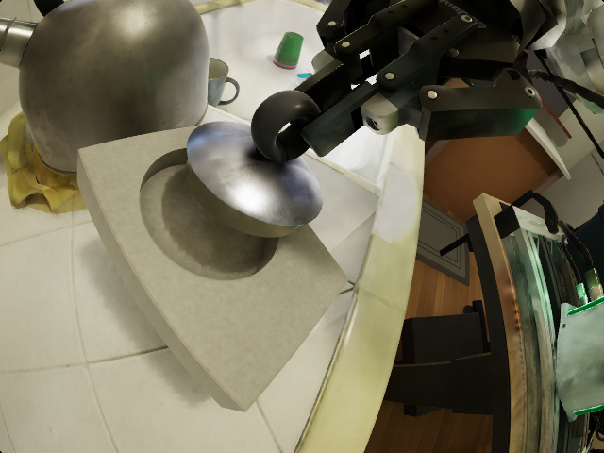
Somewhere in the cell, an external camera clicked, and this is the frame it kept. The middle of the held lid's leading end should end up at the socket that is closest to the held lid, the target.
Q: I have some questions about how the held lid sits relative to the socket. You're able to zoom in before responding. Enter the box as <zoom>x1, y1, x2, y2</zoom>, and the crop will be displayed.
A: <zoom>60, 60, 380, 380</zoom>
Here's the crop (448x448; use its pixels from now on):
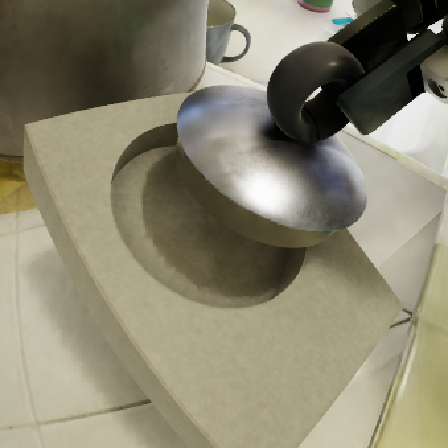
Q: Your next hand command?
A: Tilt the held lid's back end 7 degrees right and 5 degrees towards the camera, pivoting on its leading end. Move the held lid 6.1 mm left and 13.7 mm towards the camera. Then slide it straight in.
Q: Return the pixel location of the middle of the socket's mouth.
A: x=217, y=203
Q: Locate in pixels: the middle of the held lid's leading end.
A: x=264, y=172
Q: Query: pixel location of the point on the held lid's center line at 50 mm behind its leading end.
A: x=338, y=58
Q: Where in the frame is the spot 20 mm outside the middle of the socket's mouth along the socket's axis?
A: x=243, y=170
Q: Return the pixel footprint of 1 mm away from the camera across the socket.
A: 2.1
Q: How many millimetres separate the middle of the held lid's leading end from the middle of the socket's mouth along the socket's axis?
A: 13.6 mm
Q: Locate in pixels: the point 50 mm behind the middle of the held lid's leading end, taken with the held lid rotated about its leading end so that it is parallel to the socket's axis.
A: x=353, y=75
